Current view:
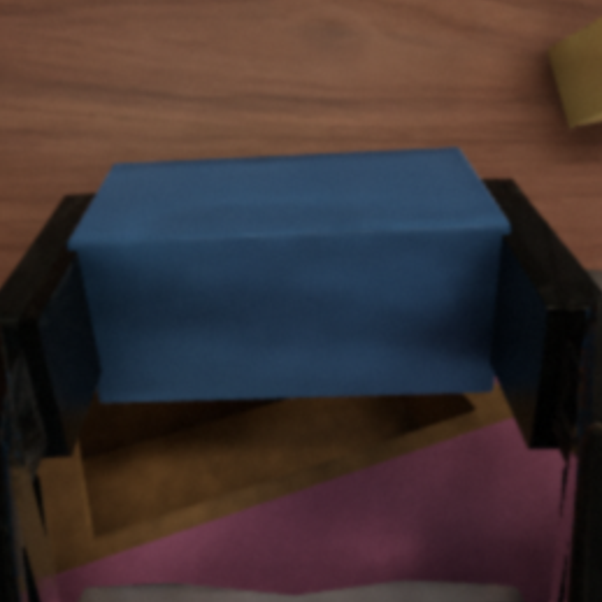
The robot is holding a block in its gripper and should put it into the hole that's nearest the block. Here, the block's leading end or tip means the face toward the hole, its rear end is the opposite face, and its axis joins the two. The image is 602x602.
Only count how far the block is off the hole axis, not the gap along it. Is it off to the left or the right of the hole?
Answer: right
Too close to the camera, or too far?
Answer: Too far.
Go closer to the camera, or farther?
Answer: Closer.
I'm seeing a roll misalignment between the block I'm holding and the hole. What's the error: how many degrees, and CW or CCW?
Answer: 22° CW
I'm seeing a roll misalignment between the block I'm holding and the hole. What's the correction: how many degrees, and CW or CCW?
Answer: 22° CCW
